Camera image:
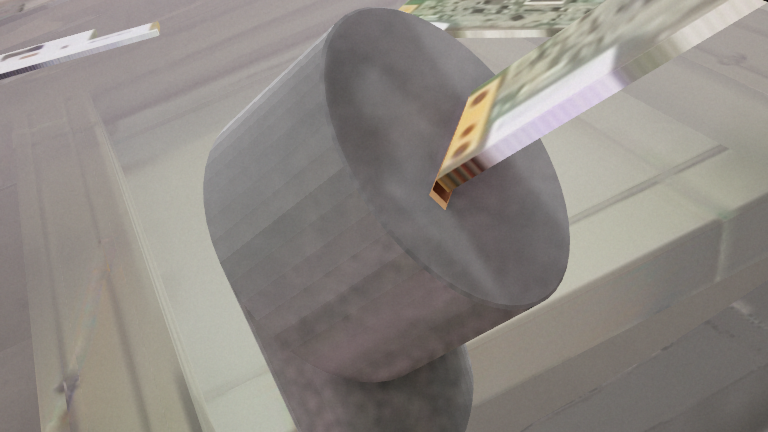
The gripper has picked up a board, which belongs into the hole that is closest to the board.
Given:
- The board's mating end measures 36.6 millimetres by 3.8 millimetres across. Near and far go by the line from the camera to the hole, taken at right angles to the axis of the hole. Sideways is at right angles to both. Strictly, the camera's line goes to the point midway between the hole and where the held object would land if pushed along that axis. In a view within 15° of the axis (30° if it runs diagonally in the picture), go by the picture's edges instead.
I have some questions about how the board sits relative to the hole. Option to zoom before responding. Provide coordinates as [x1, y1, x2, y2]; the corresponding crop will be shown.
[358, 0, 768, 410]
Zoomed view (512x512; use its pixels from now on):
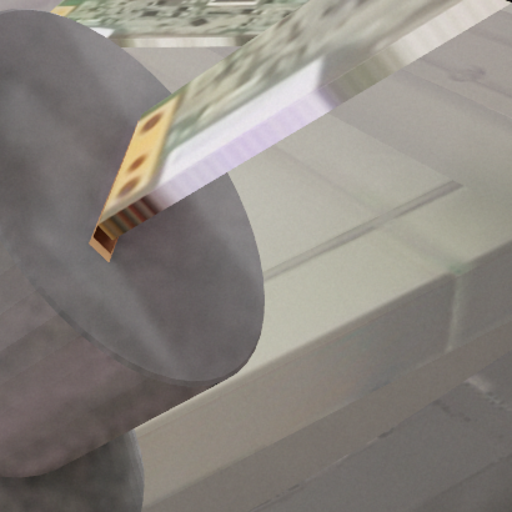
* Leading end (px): (126, 174)
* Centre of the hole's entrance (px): (124, 186)
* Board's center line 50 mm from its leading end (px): (360, 24)
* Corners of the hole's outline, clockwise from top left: (137, 126), (152, 142), (110, 254), (92, 237)
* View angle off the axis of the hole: 59°
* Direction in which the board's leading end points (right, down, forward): [-0.69, 0.42, 0.59]
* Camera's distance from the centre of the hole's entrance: 21.0 cm
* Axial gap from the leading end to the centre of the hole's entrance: 1.3 mm
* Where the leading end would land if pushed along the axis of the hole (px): (121, 177)
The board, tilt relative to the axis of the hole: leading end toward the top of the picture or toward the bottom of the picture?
Up
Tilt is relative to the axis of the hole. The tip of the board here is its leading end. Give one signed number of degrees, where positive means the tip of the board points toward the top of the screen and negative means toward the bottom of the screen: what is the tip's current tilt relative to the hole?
3
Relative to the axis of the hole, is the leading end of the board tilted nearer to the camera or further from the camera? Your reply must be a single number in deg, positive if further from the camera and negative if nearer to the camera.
0
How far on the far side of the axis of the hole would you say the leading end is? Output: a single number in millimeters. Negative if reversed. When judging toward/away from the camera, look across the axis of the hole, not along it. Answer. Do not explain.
0.9
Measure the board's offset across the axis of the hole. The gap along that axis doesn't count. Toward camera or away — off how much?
0.9 mm away from the camera.
